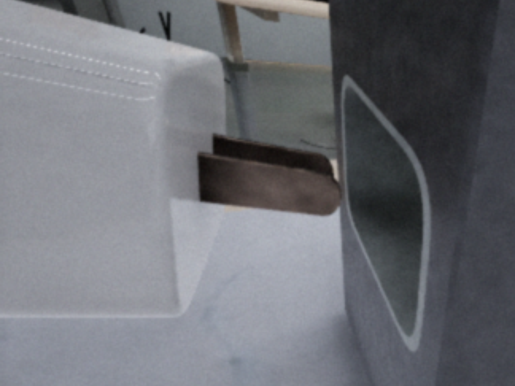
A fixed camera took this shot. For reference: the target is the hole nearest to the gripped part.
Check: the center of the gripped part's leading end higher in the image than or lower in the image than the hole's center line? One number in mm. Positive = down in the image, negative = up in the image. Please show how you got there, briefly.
Leading end at (337, 185), hole at (373, 201)
Gap along the axis ≈ 6.2 mm
Pushed straight in, it lands at (376, 184)
Its miss has a component of 16.1 px up in the image
Scale that way ≈ 5.99 px/mm
Offset = 16.1 / 5.99 = 2.7 mm
So: -2.7
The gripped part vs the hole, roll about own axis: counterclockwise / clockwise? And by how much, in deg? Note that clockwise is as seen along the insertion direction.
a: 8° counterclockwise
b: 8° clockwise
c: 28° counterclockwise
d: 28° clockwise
a
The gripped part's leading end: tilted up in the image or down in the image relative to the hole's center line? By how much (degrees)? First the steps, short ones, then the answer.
Leading end at (337, 185)
30 mm back along its center line: (75, 144)
If it were straight, that would be at (79, 188)
The difference has a component of 45.4 px up in the image
At about 8.75 px/mm, that's 45.4 / 8.75 = 5.2 mm
Its tail end leans asin(5.2 / 30) = 10° that way, so its leading end points down in the image
So: 10° down
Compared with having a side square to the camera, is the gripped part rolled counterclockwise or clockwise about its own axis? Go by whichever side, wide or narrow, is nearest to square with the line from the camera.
Clockwise
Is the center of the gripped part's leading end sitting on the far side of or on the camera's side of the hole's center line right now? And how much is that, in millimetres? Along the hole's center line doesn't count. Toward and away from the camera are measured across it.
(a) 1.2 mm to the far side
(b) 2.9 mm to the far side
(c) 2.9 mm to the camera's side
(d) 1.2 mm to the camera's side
c
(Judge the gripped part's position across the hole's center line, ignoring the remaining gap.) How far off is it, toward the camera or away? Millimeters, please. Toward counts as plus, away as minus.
+2.9 mm
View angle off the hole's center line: 78°
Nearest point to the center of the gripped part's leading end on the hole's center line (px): (336, 202)
